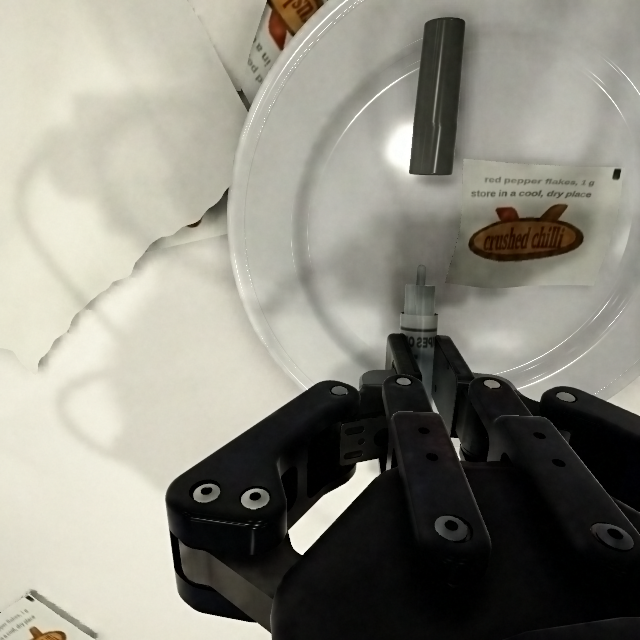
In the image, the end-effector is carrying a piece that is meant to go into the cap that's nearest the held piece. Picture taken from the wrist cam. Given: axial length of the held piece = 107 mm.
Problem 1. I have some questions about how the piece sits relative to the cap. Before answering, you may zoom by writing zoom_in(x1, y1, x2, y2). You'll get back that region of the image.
zoom_in(240, 140, 510, 410)
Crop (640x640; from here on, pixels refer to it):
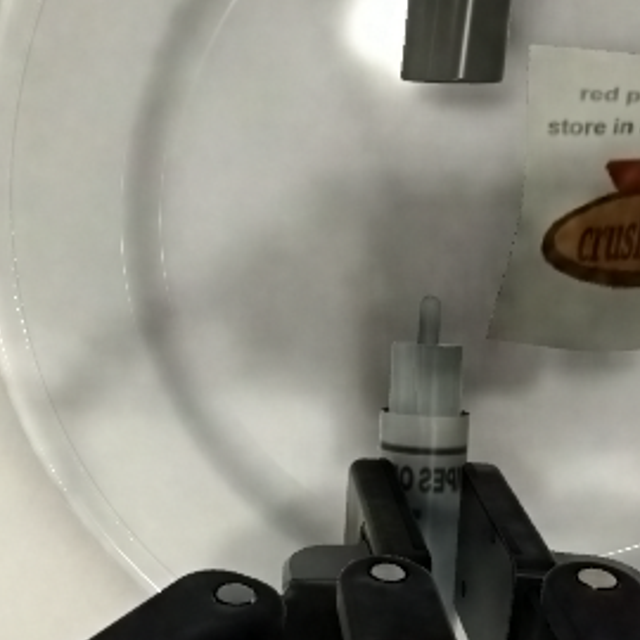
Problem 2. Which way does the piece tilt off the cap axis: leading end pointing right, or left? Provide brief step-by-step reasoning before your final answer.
Leading end at (431, 294)
30 mm back along its center line: (420, 481)
If it were straight, that would be at (414, 469)
The difference has a component of 7.4 px right
At about 6.19 px/mm, that's 7.4 / 6.19 = 1.2 mm
Its tail end leans asin(1.2 / 30) = 2° that way, so its leading end points left
Answer: left
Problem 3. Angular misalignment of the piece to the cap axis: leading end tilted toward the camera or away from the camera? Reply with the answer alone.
away
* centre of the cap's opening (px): (451, 81)
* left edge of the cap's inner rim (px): (409, 80)
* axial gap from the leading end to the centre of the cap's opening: 32.1 mm
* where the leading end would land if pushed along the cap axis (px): (451, 82)
